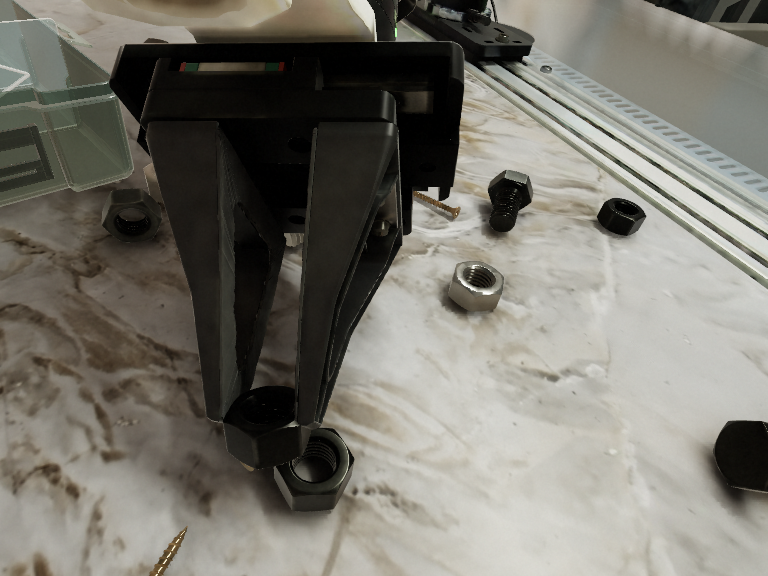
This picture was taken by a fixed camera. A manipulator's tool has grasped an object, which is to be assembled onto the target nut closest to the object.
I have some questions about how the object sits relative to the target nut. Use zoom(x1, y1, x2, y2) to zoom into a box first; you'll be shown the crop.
zoom(100, 256, 420, 576)
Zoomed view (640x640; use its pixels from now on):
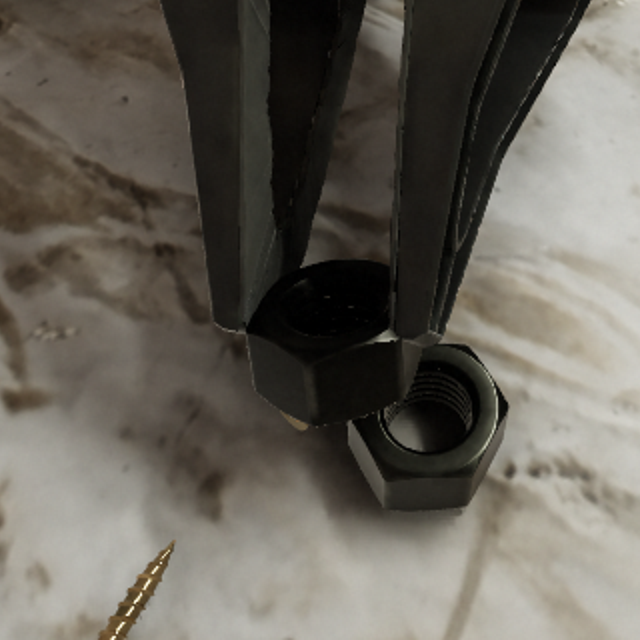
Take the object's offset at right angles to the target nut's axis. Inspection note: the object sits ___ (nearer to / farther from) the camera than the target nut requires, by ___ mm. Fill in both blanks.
Farther from, 2.5 mm
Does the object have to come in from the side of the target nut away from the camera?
Yes
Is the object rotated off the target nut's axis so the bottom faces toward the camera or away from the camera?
Toward
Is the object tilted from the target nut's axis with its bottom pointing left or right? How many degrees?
Right, 4°
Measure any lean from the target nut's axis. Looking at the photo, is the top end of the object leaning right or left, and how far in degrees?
Left, 4°
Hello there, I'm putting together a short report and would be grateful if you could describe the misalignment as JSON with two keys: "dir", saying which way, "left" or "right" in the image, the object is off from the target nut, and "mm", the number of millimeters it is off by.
{"dir": "left", "mm": 12.3}
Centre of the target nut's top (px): (430, 405)
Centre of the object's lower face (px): (342, 370)
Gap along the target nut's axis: 6.6 mm
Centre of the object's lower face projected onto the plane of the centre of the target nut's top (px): (344, 393)
